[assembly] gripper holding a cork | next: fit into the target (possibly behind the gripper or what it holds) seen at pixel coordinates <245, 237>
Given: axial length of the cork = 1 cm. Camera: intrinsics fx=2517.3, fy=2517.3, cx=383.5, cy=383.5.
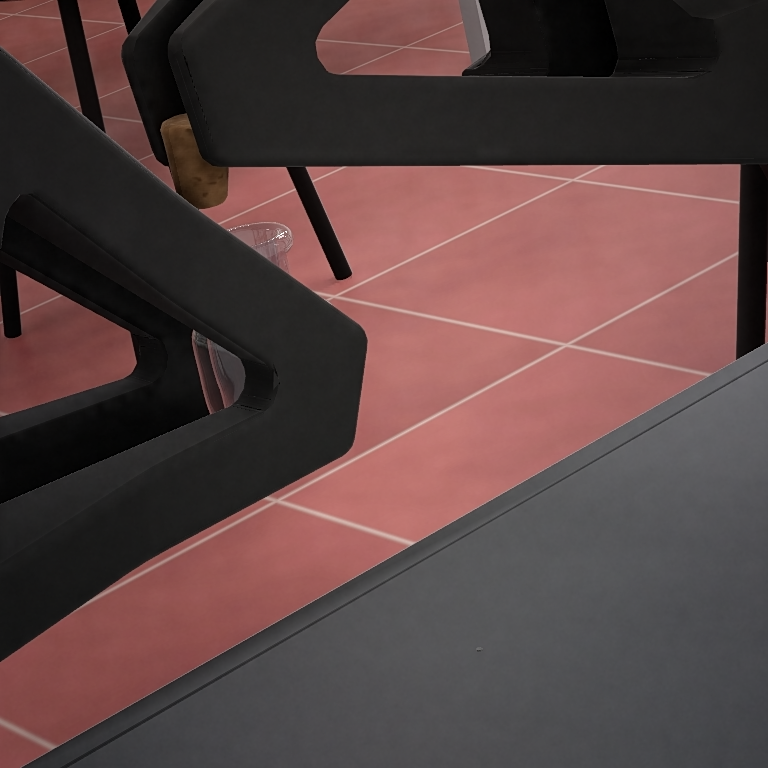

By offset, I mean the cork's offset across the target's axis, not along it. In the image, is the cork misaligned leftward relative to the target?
Yes
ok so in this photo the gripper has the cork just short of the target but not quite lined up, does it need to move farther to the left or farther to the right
farther to the right
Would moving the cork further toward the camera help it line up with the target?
No
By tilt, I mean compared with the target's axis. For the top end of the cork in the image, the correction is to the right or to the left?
left
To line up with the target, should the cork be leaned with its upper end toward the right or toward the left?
Its upper end should be leaned toward the left.
